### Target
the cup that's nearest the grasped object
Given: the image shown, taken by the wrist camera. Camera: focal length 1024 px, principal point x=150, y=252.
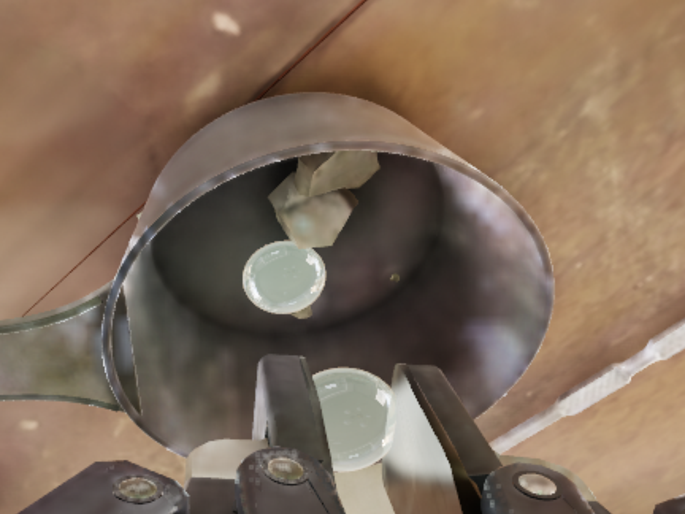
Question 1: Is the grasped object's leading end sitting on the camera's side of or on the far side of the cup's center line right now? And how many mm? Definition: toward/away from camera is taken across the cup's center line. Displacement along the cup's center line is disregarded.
camera's side, 10.3 mm
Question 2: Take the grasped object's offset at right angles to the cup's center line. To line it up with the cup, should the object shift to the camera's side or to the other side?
the other side
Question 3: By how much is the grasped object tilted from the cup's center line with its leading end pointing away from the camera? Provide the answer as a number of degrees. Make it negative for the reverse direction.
+10
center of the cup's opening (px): x=328, y=334
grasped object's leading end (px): x=339, y=408
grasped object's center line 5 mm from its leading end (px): x=343, y=425
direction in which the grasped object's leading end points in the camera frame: [0.04, -0.44, 0.90]
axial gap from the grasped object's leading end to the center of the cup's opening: 30.8 mm
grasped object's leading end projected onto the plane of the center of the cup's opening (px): x=311, y=296
